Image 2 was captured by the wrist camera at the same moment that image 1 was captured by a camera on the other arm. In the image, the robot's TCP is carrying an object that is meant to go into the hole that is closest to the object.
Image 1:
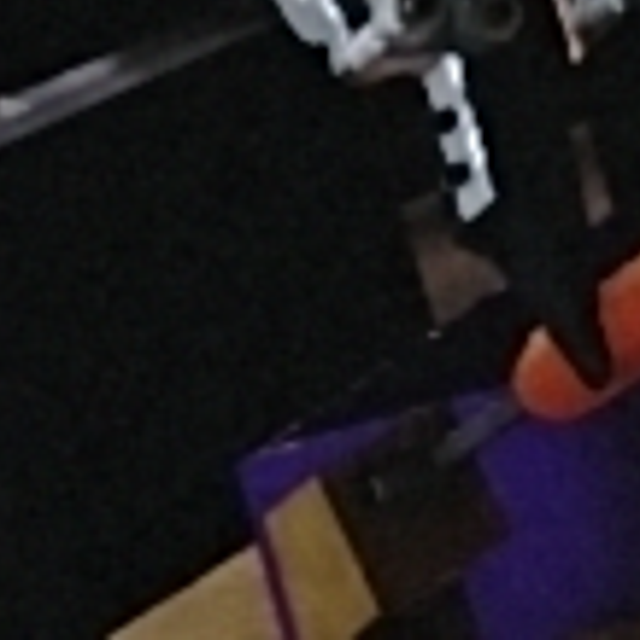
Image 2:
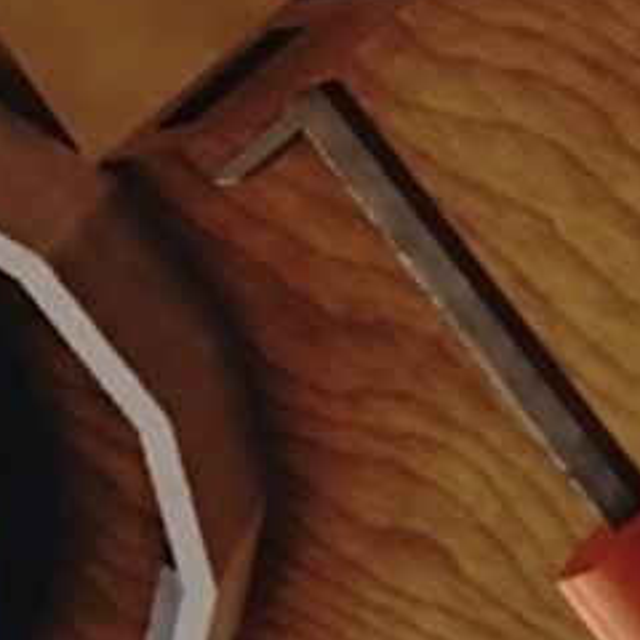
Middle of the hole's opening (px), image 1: (396, 469)
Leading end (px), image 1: (411, 474)
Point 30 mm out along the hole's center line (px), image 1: (466, 411)
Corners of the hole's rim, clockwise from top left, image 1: (348, 477), (428, 431), (443, 461), (362, 508)
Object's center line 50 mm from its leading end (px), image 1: (539, 383)
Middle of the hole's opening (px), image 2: (230, 77)
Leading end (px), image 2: (273, 124)
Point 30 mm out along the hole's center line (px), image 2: (416, 336)
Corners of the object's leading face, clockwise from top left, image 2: (206, 172), (317, 81), (339, 77), (232, 165)
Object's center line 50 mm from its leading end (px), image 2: (593, 543)
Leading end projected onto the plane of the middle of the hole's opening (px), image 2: (241, 79)
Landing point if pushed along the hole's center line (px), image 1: (398, 484)
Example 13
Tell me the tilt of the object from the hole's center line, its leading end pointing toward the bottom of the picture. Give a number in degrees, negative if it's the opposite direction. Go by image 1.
-1
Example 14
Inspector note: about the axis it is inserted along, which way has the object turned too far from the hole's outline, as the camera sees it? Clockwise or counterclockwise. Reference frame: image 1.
clockwise
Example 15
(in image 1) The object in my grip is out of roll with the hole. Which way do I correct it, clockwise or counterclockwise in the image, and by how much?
Counterclockwise, by 3°.
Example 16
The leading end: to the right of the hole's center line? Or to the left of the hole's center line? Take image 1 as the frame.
Right
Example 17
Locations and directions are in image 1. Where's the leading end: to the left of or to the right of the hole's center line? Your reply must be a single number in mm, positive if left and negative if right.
-1.7
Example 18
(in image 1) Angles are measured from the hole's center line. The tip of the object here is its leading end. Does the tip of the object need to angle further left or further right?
Further right
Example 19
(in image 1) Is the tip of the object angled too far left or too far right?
Too far left
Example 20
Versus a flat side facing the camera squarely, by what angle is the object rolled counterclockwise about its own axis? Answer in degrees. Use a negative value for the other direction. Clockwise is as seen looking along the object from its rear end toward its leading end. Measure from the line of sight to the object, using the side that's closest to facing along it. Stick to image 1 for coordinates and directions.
-10
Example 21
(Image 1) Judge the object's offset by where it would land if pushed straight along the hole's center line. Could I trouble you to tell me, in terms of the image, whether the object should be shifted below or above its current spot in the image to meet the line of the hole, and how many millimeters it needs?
Above, 2.3 mm
